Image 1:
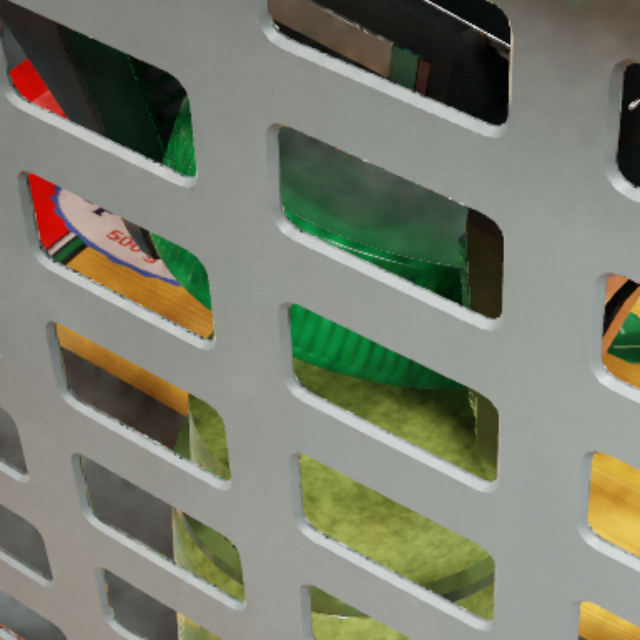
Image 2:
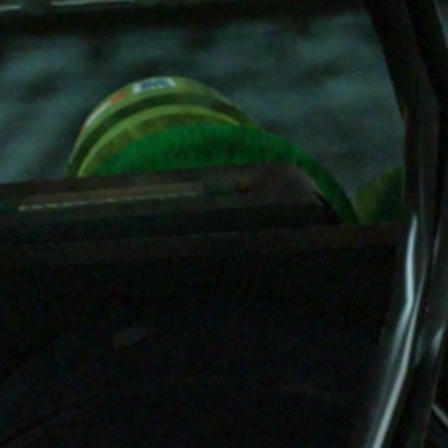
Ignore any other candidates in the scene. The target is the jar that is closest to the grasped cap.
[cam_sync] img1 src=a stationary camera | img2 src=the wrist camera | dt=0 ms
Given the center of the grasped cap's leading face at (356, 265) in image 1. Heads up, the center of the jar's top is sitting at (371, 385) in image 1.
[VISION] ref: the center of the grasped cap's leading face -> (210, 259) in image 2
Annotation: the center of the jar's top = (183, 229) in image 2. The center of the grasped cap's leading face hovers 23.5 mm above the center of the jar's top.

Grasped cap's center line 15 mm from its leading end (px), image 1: (384, 184)
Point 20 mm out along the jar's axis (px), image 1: (374, 292)
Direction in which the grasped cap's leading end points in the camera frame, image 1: [-0.34, 0.83, 0.44]
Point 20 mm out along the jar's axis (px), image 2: (190, 255)
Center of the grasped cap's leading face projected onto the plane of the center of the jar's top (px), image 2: (198, 228)
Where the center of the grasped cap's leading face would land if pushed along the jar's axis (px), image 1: (353, 374)

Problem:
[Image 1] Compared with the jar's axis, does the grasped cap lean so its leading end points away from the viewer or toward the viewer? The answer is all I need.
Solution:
Toward

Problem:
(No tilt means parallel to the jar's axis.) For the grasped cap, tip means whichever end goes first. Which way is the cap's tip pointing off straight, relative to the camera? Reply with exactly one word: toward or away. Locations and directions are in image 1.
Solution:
toward

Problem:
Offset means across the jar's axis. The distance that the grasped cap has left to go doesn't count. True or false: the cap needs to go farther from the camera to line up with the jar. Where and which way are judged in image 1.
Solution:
False

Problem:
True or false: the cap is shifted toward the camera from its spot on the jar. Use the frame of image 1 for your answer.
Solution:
False
